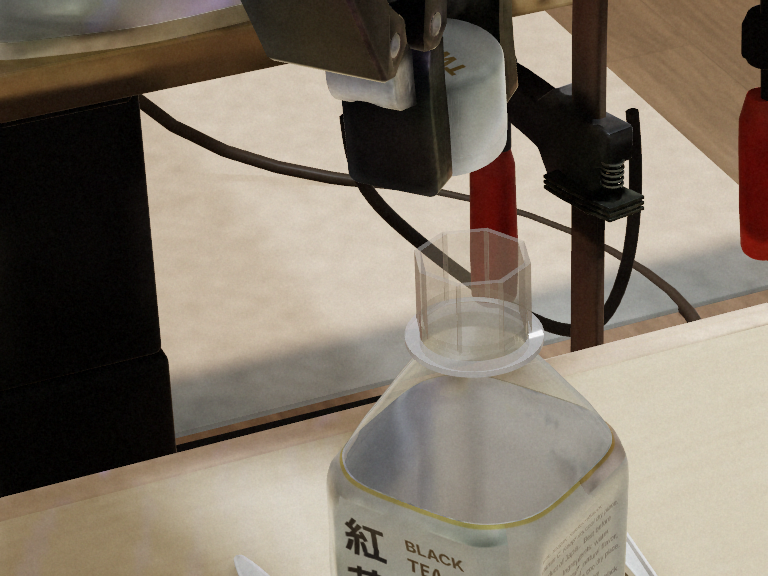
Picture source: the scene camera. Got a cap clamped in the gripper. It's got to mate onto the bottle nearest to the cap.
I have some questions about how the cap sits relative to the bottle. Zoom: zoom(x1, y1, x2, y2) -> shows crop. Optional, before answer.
zoom(220, 0, 570, 350)
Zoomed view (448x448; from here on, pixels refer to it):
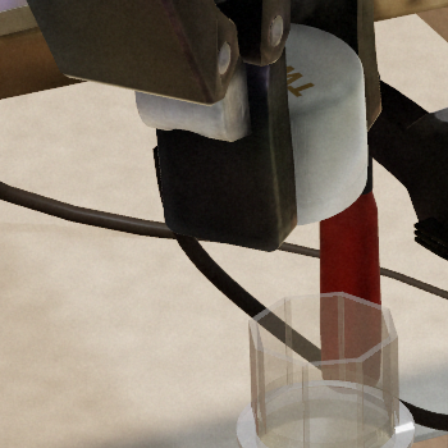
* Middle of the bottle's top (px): x=322, y=328
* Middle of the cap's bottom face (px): x=275, y=173
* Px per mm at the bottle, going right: 5.8
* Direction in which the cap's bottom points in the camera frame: [0.01, 0.79, 0.61]
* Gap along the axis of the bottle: 27.8 mm
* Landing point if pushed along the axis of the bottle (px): x=280, y=314
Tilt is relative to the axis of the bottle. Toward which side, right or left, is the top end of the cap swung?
right
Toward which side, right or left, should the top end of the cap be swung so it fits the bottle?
left
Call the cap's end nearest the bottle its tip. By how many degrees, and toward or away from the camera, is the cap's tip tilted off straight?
7 degrees, away from the camera.
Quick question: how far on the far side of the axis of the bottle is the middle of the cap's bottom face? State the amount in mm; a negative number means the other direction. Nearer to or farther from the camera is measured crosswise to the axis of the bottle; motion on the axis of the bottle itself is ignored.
+5.3
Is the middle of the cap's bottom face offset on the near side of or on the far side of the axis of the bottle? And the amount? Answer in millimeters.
Far side, 5.3 mm
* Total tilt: 7°
